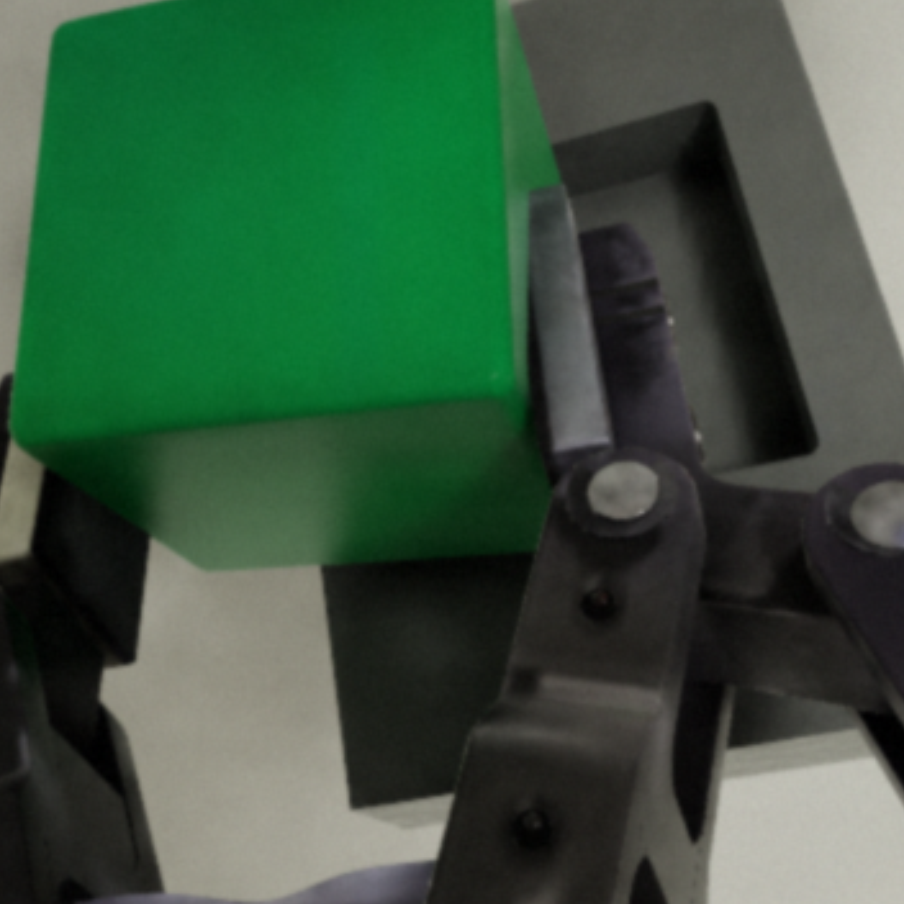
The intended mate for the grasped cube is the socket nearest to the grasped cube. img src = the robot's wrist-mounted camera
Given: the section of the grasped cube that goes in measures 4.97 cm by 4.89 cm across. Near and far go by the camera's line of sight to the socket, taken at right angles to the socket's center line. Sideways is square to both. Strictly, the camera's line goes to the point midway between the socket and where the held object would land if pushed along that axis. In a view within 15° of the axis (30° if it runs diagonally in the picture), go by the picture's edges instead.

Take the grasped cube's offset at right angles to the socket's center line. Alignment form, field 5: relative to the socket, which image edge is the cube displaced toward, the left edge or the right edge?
Left edge

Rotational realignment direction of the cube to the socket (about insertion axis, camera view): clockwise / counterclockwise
counterclockwise

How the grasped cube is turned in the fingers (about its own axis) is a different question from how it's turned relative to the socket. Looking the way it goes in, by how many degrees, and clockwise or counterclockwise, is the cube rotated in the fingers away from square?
It's rotated 6.4° clockwise away from square.
